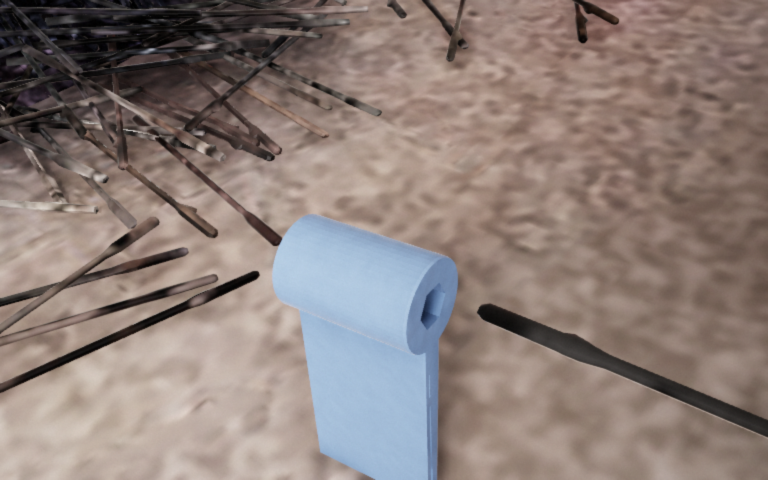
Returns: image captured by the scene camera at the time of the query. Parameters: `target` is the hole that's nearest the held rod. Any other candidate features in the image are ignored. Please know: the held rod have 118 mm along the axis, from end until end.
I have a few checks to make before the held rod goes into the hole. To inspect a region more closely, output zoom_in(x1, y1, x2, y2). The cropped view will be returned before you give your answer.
zoom_in(370, 150, 660, 440)
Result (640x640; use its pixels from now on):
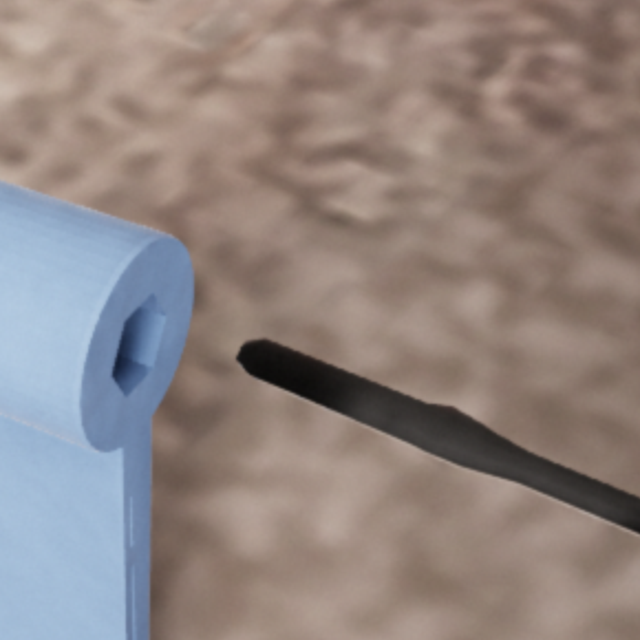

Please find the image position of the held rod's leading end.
(242, 351)

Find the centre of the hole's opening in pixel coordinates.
(139, 345)

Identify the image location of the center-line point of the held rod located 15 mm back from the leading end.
(406, 420)

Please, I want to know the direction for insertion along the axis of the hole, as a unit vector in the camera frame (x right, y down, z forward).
[-0.84, -0.27, 0.48]

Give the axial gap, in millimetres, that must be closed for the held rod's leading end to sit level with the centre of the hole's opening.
10.3 mm

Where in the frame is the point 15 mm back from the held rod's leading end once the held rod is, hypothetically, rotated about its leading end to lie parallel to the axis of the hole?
(407, 409)

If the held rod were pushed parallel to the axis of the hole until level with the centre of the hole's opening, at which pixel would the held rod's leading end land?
(137, 314)

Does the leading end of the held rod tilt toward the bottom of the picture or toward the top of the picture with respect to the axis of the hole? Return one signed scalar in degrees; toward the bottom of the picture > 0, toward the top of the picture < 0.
-3

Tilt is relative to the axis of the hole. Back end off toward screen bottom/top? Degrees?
Toward screen bottom, 3°

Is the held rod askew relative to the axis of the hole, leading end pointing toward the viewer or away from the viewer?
toward

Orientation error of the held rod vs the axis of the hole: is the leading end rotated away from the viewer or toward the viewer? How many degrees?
4° toward

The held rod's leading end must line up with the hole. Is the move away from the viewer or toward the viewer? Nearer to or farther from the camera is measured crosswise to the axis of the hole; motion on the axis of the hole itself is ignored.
away

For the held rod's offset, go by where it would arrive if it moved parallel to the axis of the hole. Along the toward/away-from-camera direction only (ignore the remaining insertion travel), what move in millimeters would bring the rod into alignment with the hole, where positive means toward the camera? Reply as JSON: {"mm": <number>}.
{"mm": -2.5}
